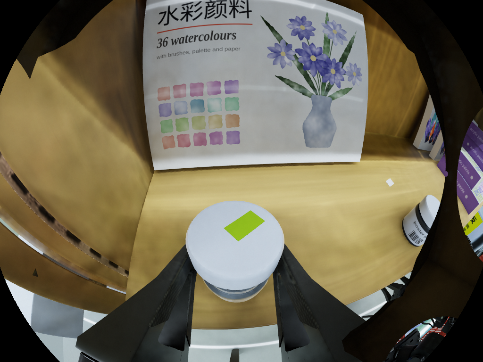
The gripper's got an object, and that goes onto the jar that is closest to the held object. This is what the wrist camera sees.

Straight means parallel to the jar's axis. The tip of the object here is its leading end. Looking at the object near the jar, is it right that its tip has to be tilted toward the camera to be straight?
No
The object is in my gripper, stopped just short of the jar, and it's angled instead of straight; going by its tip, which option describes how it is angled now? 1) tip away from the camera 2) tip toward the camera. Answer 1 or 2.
2
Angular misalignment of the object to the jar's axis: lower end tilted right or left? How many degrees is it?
Left, 2°
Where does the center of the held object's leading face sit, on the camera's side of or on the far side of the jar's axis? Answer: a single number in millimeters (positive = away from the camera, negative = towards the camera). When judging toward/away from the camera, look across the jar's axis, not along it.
0.7
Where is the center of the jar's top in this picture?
(235, 259)
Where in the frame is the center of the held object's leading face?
(234, 248)
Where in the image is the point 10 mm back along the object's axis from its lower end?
(235, 237)
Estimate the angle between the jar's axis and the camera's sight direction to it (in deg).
17°
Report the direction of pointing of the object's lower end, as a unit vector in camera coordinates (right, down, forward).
[-0.03, 0.81, 0.59]
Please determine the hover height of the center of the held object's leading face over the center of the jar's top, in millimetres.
17.0 mm
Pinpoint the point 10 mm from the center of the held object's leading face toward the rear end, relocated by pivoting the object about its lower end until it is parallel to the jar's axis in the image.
(234, 241)
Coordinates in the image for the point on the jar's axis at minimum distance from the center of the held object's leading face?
(234, 249)
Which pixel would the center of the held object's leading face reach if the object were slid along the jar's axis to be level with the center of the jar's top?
(235, 258)
